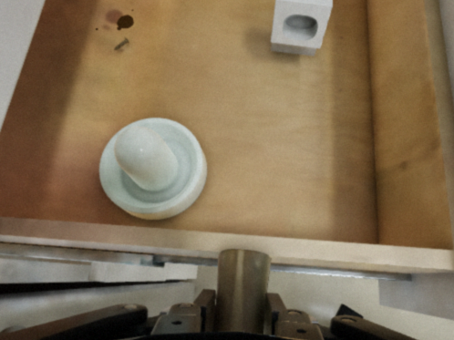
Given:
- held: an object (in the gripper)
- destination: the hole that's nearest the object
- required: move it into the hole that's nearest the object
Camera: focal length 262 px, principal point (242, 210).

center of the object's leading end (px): (244, 257)
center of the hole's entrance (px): (299, 28)
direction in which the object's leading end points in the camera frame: [0.09, -0.76, 0.65]
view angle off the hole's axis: 27 degrees
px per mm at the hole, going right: 1.1
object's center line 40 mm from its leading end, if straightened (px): (233, 327)
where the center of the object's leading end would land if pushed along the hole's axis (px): (281, 41)
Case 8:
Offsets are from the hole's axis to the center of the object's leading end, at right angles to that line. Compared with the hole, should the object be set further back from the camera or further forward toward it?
Further forward
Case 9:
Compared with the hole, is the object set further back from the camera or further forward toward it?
Further back
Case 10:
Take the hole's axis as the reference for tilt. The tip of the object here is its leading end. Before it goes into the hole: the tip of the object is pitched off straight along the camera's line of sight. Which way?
Away from the lens
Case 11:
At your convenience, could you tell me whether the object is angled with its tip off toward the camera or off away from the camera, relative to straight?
Away
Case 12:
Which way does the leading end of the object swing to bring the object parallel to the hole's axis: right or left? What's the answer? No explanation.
right
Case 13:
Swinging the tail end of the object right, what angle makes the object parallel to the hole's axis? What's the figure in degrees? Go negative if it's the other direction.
-4
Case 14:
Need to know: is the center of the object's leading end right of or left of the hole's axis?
left
